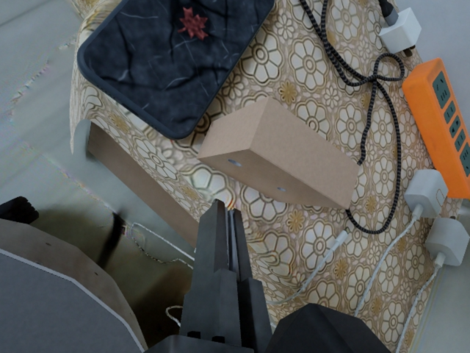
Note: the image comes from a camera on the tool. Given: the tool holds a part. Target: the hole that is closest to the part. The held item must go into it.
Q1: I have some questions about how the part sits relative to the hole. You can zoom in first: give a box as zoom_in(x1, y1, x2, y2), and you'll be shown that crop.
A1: zoom_in(170, 140, 270, 240)
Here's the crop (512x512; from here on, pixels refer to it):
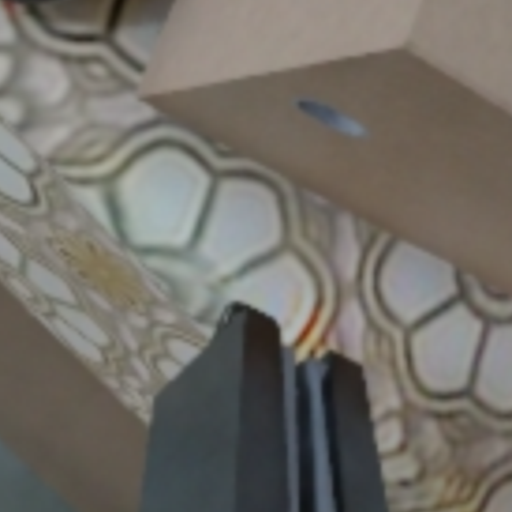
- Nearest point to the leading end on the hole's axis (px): [254, 312]
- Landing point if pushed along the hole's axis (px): [334, 110]
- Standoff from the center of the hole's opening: 0.024 m
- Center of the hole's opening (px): [330, 117]
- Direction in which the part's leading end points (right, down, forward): [0.37, -0.90, 0.23]
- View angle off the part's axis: 83 degrees
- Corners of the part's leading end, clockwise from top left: [227, 296], [234, 297], [283, 321], [276, 320]
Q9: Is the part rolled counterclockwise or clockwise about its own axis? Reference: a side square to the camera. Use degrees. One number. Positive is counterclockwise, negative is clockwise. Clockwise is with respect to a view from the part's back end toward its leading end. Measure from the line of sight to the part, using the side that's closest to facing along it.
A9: -27
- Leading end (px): [255, 309]
